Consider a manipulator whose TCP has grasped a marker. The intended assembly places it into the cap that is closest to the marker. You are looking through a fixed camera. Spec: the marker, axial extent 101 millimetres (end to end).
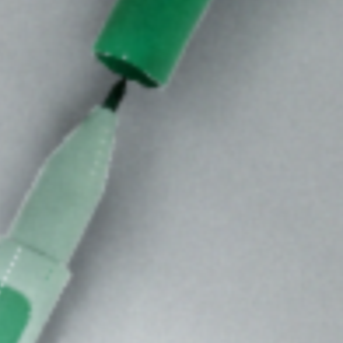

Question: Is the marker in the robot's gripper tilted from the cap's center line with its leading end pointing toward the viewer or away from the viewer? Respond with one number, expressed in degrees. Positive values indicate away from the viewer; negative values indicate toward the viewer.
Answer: 3
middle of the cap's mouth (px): (126, 70)
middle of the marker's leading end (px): (126, 74)
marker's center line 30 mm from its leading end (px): (16, 290)
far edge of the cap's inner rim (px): (123, 76)
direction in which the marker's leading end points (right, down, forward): [0.45, -0.89, -0.06]
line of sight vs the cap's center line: 80 deg
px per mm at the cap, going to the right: 8.1
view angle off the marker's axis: 76 deg
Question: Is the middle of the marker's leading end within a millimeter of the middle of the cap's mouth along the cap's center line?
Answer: yes
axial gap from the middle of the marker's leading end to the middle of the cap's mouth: 0.3 mm
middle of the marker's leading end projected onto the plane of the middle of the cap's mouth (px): (127, 72)
